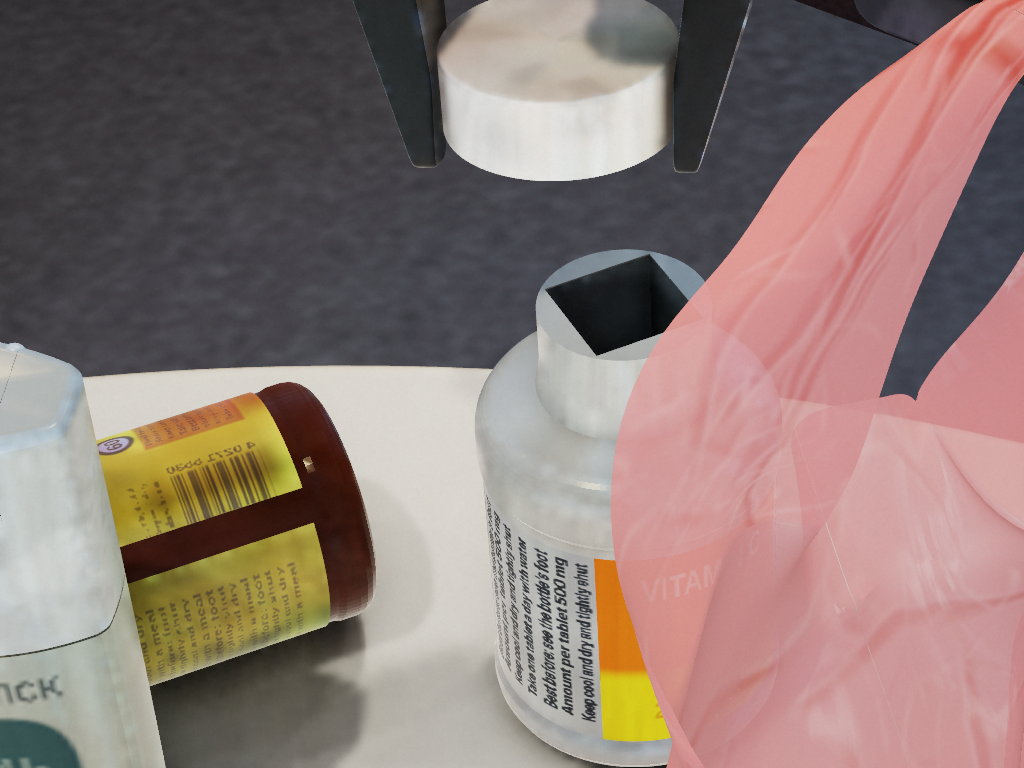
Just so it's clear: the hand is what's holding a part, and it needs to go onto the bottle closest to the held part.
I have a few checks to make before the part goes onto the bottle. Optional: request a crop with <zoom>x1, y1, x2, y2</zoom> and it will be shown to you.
<zoom>300, 0, 890, 590</zoom>
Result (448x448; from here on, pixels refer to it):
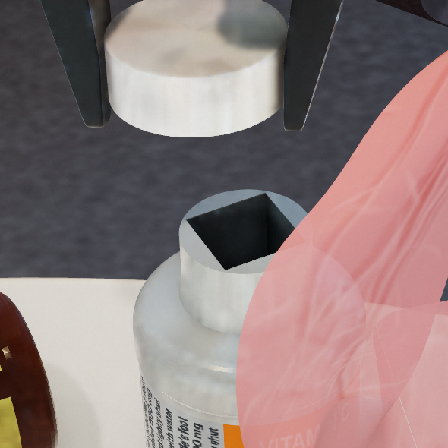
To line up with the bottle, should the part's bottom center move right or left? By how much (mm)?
right, 9.1 mm
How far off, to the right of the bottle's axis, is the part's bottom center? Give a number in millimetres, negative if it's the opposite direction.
-9.1
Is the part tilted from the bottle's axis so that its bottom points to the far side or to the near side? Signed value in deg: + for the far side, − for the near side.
-5
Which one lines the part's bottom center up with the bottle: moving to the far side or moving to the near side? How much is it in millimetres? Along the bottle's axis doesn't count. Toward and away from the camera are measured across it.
far side, 2.9 mm
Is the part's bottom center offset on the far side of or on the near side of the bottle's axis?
near side
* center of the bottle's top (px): (245, 230)
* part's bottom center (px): (198, 89)
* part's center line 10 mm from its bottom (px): (196, 49)
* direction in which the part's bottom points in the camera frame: [0.06, 0.81, 0.59]
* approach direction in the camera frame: [0.06, 0.75, 0.65]
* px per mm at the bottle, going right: 4.3
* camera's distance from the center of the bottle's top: 46.7 cm
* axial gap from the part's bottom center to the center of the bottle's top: 42.5 mm
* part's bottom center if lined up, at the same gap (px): (240, 80)
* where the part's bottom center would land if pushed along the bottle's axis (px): (207, 240)
